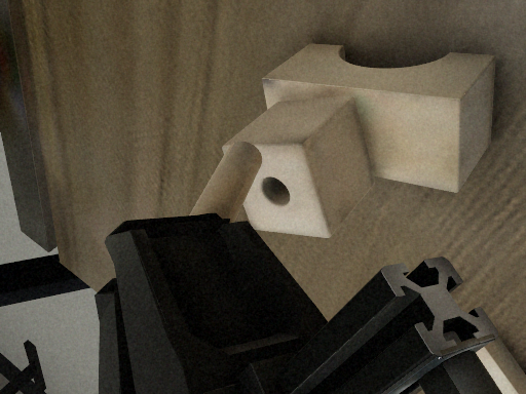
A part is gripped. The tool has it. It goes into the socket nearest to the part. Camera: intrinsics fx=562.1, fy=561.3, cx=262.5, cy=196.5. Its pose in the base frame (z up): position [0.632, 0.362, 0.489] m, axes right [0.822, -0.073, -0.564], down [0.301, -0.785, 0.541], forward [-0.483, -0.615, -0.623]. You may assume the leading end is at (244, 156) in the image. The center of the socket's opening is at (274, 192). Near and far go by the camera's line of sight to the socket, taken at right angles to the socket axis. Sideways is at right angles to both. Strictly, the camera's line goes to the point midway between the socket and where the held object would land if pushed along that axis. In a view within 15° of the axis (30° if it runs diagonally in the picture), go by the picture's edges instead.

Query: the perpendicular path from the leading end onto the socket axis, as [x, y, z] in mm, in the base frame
[0.7, -18.2, 0.0]
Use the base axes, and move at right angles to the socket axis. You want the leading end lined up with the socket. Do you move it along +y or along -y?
-y
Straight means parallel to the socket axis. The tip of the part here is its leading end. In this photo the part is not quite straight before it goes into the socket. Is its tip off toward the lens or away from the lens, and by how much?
Away from the lens, 15°
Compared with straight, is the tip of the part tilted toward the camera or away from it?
The tip is tilted 15° away from the camera.
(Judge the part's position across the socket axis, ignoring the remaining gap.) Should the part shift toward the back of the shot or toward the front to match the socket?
Toward the back
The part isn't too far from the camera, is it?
No, it isn't.
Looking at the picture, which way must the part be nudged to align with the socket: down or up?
Down
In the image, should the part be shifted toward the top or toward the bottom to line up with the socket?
Toward the bottom
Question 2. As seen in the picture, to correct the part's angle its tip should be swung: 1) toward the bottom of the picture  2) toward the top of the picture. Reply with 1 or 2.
1
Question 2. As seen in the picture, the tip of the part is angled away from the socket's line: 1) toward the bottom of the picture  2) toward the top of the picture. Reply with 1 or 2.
2
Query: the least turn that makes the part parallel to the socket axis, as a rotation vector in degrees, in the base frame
[2, -20, 0]
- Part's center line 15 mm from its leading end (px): (226, 191)
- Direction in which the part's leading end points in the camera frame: [0.25, -0.59, 0.77]
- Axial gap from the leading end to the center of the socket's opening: 11 mm
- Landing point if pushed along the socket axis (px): (268, 136)
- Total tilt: 20 degrees
